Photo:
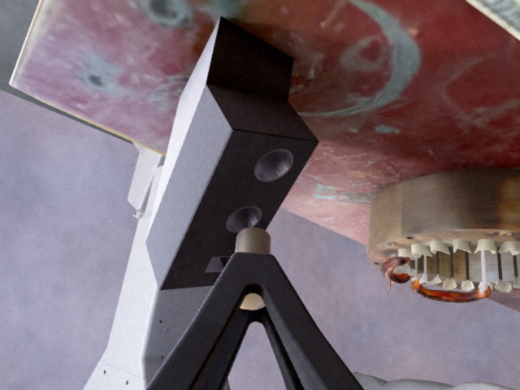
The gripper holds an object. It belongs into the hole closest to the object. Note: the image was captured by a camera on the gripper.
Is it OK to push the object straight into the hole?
No. Tilt the object's tail end 23.6 degrees right and 10.3 degrees away from the camera, pivoting on its leading end. Move the object 2.1 mm away from the camera. Then push it straight in.

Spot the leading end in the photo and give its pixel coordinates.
[253, 238]

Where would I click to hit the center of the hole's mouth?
[244, 219]

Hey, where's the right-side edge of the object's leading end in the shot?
[270, 235]

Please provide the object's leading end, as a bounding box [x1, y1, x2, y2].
[236, 227, 270, 248]

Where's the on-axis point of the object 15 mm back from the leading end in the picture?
[251, 270]

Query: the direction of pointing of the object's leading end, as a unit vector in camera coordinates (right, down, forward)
[0.05, -0.70, 0.71]

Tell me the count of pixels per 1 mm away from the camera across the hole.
1.5

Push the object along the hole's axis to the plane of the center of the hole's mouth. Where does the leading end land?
[243, 216]
